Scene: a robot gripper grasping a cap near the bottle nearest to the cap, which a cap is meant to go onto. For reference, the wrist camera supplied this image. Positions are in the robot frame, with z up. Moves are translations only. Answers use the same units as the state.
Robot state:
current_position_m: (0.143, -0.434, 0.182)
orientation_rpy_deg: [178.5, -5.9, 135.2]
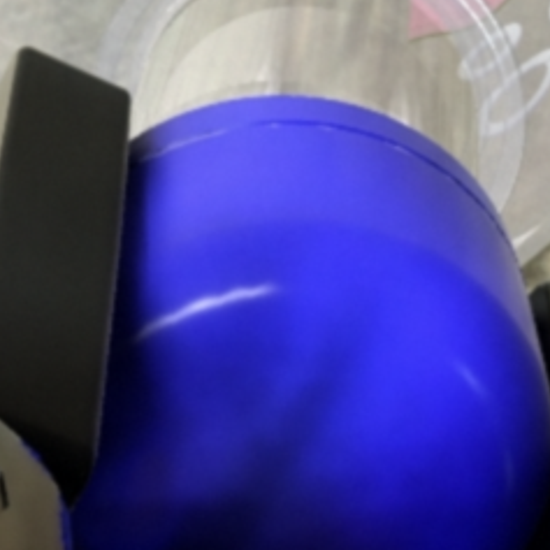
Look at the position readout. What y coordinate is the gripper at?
-0.434 m

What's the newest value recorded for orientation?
[178.5, -5.9, 135.2]

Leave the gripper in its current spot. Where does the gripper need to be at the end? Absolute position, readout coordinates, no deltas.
(0.143, -0.434, 0.182)
